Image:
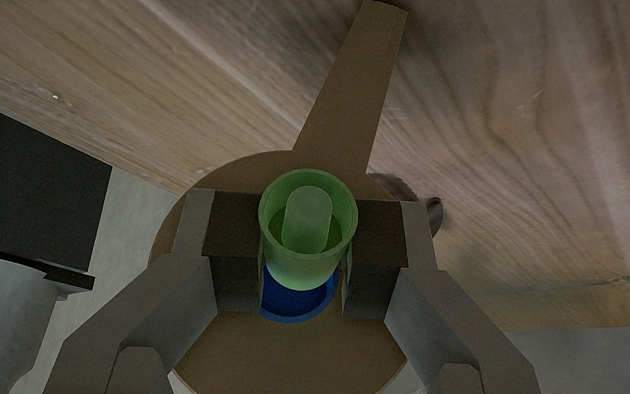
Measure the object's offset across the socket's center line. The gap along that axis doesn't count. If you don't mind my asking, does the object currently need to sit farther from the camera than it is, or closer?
closer
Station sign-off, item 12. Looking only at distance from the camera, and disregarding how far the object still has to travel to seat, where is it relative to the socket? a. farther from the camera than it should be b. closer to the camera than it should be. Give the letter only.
a
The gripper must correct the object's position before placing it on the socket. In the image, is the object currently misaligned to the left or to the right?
To the right
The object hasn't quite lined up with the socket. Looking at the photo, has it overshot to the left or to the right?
It has overshot to the right.
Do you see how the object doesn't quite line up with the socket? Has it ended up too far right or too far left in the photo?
It's ended up too far right.
